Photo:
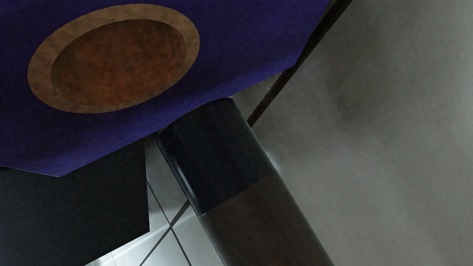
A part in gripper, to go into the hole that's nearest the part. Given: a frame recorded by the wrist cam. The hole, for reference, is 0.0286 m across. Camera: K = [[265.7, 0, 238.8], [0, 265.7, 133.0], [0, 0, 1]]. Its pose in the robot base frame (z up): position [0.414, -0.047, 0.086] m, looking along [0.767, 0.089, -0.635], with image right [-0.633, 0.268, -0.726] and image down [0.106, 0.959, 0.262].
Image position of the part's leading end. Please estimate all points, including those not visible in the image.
[195, 121]
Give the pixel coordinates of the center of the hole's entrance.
[127, 69]
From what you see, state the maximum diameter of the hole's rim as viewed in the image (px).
141 px
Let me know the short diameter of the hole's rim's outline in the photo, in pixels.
80 px
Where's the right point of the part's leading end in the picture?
[233, 101]
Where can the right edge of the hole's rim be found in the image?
[186, 44]
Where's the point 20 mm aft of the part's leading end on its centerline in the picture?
[232, 184]
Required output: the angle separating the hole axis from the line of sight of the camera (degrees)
57°
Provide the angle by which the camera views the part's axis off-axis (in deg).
76°
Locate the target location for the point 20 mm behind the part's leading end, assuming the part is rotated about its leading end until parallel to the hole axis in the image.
[230, 185]
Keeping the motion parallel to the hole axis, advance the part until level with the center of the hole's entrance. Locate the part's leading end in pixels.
[176, 84]
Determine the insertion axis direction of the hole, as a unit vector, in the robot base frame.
[0.37, -0.93, 0.00]
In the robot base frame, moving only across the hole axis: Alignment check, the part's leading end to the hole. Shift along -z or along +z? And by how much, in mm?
+z, 15.9 mm
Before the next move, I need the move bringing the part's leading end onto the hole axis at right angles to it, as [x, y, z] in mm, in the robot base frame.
[-9.2, -3.6, 15.9]
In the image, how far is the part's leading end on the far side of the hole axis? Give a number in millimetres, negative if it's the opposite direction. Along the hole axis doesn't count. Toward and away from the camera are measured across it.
16.4
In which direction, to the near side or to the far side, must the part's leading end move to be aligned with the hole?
Near side
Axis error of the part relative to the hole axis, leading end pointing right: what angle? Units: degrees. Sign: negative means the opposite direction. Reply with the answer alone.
-2
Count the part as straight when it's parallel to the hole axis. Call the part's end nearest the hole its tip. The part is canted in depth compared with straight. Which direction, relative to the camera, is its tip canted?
Toward the camera
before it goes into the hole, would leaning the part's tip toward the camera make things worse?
yes
